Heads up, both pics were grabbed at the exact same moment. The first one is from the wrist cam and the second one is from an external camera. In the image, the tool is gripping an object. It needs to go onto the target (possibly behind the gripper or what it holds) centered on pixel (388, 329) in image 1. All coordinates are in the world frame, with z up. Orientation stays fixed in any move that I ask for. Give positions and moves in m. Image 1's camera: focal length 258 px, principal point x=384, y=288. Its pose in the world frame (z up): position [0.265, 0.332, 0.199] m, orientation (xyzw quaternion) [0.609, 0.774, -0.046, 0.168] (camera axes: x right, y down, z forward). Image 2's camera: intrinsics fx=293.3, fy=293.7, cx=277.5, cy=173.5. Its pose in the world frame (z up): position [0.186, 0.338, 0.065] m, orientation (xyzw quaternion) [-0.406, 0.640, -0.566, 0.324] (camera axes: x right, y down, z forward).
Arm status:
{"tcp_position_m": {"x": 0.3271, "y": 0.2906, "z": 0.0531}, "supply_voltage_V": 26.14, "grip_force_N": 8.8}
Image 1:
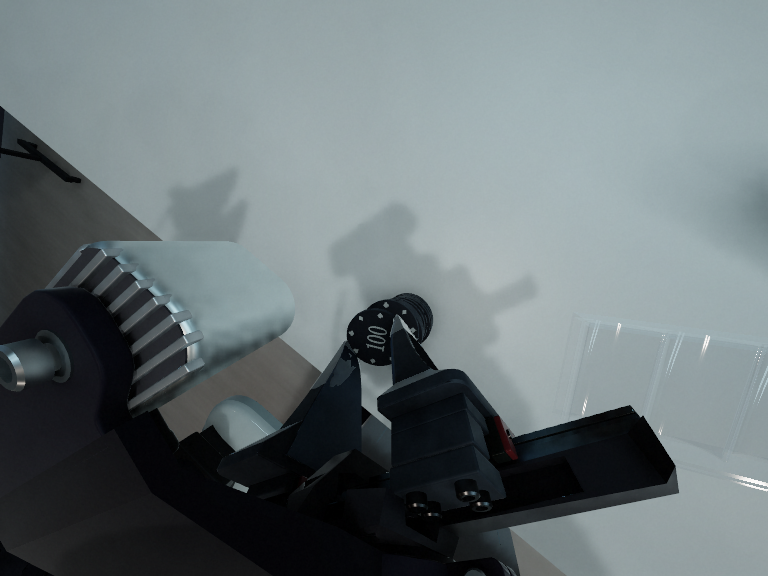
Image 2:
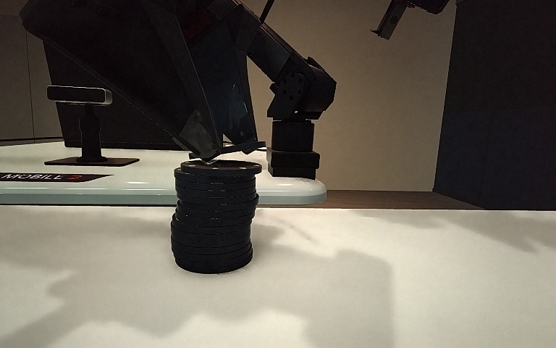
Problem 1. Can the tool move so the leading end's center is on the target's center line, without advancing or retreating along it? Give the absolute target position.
{"x": 0.3225, "y": 0.2952, "z": 0.0531}
